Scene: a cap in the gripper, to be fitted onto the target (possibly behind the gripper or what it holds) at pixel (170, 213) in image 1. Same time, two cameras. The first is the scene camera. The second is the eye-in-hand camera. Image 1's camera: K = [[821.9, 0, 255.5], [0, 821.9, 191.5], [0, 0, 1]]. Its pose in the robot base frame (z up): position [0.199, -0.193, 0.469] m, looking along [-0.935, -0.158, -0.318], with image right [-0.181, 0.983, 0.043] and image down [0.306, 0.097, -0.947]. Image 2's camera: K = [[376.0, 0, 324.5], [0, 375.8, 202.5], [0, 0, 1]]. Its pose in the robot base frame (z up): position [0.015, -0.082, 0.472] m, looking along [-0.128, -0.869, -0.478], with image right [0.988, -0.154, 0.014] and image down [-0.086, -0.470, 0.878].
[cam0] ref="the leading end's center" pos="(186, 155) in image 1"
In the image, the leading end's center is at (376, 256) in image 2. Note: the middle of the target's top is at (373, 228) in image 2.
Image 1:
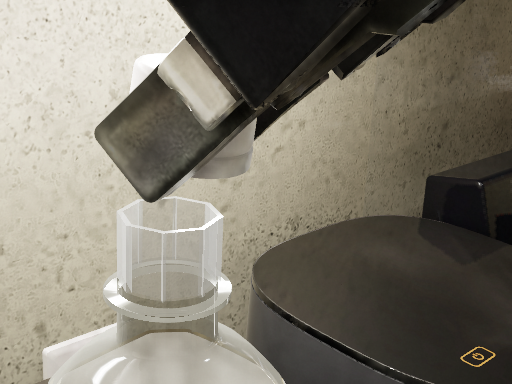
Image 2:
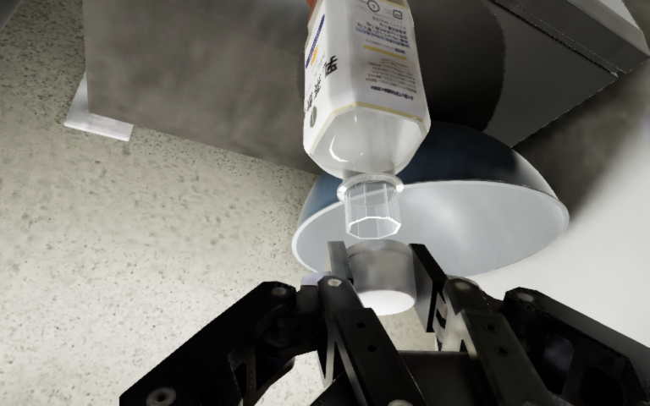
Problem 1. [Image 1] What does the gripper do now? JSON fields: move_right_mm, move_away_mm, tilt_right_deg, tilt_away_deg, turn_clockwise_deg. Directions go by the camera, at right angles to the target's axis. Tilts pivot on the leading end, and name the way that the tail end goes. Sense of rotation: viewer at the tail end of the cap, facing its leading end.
{"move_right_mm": -3.8, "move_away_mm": 1.5, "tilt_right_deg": -8, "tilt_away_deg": 2, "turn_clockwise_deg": 0}
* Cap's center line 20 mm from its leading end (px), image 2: (380, 299)
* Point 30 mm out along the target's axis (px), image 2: (378, 291)
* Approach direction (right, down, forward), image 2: [-0.01, -0.88, 0.48]
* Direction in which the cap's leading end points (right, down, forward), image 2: [0.00, -0.80, 0.60]
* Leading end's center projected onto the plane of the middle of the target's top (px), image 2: (373, 225)
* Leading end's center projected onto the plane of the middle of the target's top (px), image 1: (185, 215)
